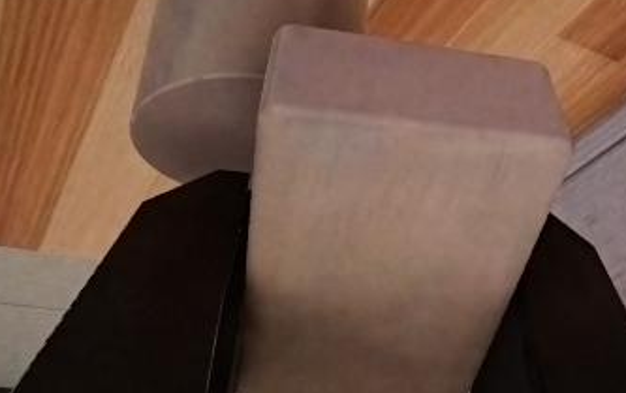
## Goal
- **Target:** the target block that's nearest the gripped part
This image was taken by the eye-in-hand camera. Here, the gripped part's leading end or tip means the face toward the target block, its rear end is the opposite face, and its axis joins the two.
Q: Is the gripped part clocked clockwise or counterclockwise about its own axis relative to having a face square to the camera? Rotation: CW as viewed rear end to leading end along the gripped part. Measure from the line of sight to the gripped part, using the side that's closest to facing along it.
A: Clockwise
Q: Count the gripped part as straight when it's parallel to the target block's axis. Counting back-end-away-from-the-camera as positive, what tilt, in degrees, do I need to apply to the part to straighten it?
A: 16 degrees
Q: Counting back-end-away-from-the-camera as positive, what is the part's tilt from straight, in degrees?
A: -16 degrees
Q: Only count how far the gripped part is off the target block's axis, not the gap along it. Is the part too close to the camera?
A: No.
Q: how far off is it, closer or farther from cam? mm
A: farther, 4 mm
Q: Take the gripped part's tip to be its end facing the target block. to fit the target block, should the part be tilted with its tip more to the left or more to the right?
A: left
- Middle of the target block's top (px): (254, 146)
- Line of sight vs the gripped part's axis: 48°
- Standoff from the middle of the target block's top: 11 mm
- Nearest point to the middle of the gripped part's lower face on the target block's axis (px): (247, 221)
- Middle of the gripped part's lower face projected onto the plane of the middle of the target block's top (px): (372, 164)
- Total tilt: 17°
